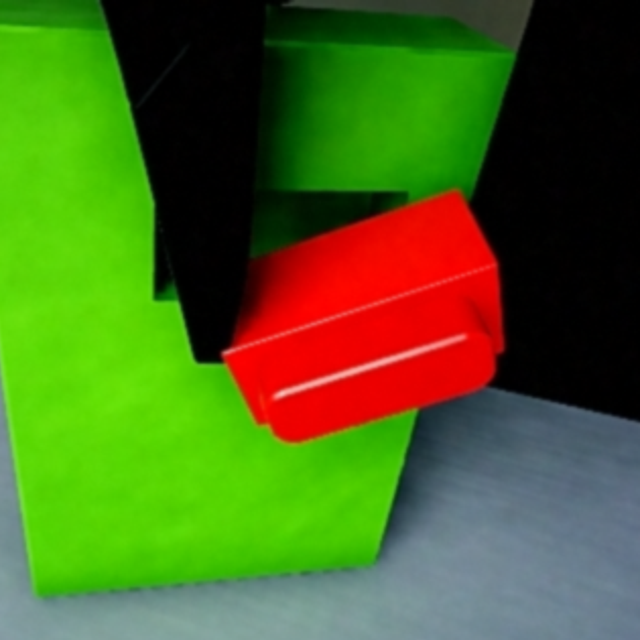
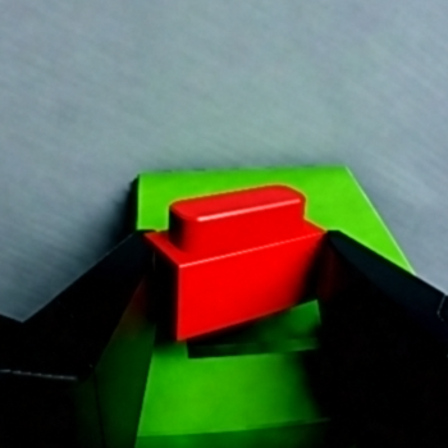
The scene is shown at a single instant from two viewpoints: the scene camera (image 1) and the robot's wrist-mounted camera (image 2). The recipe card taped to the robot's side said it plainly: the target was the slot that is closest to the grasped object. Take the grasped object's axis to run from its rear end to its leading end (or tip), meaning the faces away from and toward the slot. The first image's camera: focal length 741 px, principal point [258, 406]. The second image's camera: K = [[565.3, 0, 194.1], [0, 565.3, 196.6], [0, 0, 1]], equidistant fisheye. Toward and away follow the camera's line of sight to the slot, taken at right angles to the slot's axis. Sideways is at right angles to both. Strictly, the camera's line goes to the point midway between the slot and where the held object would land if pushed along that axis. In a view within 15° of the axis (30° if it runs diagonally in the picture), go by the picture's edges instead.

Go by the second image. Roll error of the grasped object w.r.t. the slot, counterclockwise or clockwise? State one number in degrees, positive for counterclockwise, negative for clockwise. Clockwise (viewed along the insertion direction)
24
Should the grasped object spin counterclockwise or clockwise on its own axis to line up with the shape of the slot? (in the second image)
clockwise
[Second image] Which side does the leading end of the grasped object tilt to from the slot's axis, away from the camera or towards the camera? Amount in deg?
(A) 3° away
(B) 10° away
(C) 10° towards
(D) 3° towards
C
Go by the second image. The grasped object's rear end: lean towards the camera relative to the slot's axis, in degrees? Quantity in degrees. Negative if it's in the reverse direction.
-10
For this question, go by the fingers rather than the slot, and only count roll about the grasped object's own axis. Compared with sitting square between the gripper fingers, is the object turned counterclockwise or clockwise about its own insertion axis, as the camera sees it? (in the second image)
Counterclockwise
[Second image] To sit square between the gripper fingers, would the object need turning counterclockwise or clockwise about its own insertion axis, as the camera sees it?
Clockwise
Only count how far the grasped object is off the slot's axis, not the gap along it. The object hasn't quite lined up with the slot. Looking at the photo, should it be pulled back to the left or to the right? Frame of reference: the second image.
It should be pulled back to the right.
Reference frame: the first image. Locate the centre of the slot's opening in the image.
[279, 247]
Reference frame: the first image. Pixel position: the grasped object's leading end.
[343, 273]
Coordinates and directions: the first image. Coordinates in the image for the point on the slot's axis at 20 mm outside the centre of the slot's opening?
[315, 324]
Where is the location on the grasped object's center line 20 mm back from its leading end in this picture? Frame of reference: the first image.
[379, 380]
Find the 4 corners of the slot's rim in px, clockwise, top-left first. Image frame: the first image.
[153, 188], [409, 191], [386, 298], [153, 302]
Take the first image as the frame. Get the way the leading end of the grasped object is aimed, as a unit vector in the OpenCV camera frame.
[-0.13, -0.74, 0.66]
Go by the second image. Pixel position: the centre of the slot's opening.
[269, 324]
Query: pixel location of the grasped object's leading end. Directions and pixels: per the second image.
[233, 302]
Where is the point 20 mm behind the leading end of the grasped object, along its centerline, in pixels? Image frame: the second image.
[238, 209]
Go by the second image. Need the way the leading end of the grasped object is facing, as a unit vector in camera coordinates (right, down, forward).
[-0.02, 0.94, 0.34]
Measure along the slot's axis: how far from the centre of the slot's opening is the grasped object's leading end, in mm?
6 mm
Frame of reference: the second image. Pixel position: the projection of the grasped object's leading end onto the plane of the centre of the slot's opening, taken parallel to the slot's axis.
[232, 324]
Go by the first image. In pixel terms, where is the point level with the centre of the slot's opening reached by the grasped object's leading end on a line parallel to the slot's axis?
[331, 253]
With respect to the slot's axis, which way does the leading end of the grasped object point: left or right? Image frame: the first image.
right
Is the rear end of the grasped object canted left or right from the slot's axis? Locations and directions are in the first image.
left
